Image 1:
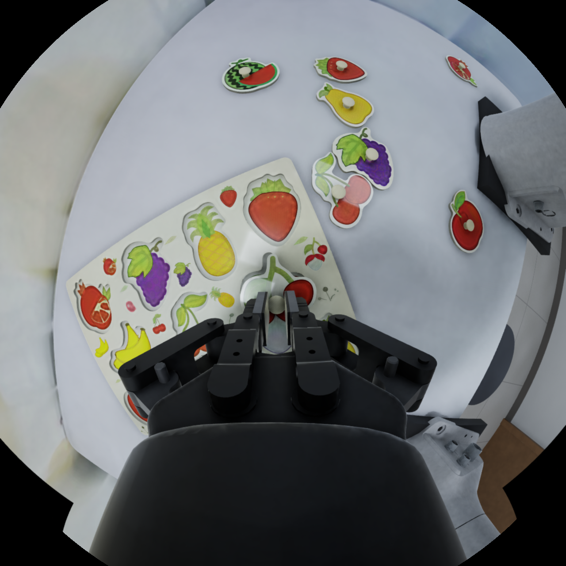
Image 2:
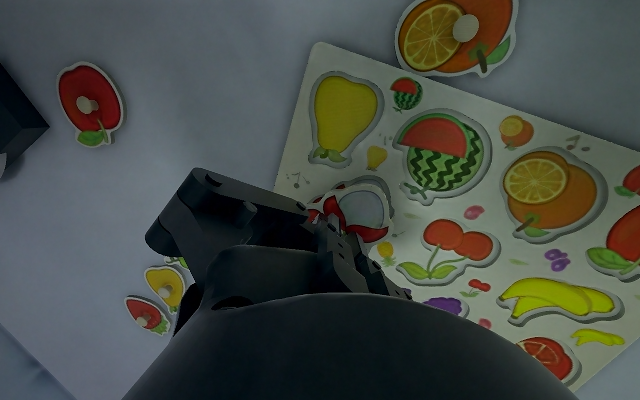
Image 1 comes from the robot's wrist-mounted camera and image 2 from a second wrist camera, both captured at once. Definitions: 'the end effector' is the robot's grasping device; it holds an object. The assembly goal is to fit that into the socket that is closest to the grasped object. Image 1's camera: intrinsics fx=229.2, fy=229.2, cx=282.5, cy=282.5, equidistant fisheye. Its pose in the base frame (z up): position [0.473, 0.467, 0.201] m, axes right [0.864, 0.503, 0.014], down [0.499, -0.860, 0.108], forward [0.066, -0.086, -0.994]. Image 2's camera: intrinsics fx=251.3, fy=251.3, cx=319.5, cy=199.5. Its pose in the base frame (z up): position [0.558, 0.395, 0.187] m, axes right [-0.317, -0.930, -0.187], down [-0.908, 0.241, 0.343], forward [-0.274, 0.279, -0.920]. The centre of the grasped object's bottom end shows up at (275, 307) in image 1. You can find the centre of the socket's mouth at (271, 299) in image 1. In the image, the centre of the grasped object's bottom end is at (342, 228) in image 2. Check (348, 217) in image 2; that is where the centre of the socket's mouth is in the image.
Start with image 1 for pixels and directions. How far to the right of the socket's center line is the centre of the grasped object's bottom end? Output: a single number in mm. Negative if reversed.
3.9
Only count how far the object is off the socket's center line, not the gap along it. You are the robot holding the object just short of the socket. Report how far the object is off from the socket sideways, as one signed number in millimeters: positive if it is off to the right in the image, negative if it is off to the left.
+3.9 mm
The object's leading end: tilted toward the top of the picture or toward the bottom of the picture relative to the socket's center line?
down
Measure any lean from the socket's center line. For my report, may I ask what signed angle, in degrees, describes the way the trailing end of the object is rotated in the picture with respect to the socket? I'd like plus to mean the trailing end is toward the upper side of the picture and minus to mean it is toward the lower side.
+5°
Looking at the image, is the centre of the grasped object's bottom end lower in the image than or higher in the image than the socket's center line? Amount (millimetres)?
0.8 mm lower
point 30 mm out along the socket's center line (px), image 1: (269, 307)
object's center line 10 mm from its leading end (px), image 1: (274, 308)
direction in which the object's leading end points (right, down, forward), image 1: [-0.01, -0.02, 1.00]
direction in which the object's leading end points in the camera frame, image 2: [0.24, -0.40, 0.88]
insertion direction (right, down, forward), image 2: [0.19, -0.34, 0.92]
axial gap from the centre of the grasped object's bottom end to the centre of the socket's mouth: 26.3 mm
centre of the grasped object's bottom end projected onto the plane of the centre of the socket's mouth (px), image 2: (345, 213)
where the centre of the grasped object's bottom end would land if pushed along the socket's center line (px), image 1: (275, 300)
